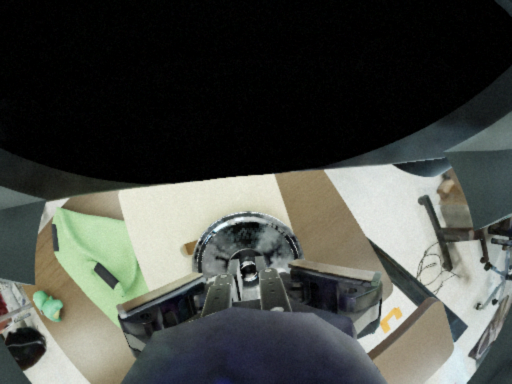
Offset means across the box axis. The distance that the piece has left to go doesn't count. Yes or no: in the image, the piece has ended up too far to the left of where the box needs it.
No
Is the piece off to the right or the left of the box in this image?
The right
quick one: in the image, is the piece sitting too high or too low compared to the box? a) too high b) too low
b
